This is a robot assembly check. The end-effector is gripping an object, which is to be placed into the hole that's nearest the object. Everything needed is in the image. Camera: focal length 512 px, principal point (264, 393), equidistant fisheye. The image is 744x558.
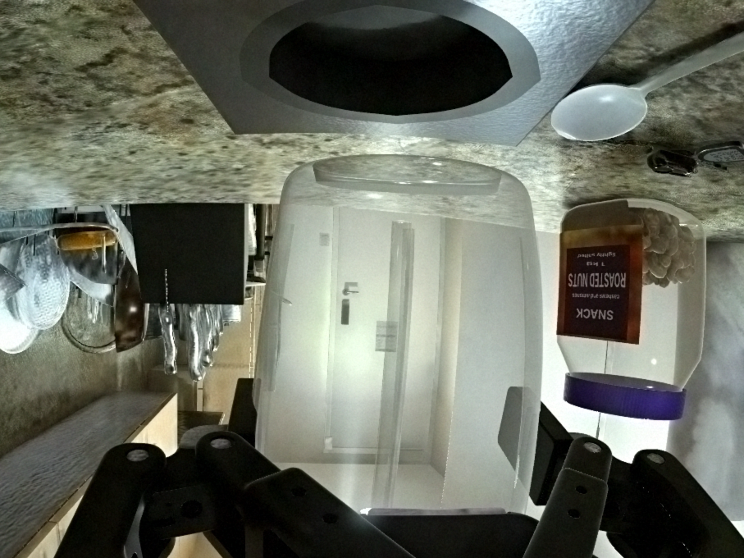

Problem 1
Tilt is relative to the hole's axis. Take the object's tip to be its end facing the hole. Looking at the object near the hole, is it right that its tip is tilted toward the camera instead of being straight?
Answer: Yes
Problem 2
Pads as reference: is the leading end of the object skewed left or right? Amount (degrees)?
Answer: 0 deg
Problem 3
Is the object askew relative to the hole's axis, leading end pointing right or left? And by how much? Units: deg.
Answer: 1 deg right
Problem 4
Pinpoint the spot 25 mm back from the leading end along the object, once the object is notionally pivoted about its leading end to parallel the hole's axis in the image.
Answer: (406, 258)
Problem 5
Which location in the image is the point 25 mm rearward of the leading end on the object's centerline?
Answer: (405, 258)
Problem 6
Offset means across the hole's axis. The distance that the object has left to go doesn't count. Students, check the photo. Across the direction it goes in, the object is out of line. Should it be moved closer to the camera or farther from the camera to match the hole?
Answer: Farther
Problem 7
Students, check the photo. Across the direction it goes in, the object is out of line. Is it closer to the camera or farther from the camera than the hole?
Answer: Closer
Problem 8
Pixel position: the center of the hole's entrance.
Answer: (389, 71)
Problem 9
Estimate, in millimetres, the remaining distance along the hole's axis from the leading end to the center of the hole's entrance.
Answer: 37.9 mm
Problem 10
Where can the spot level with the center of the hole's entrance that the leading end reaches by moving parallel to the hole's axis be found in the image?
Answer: (404, 51)
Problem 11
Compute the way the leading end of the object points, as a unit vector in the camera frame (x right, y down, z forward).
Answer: [0.00, -0.95, -0.30]
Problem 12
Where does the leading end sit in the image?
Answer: (407, 169)
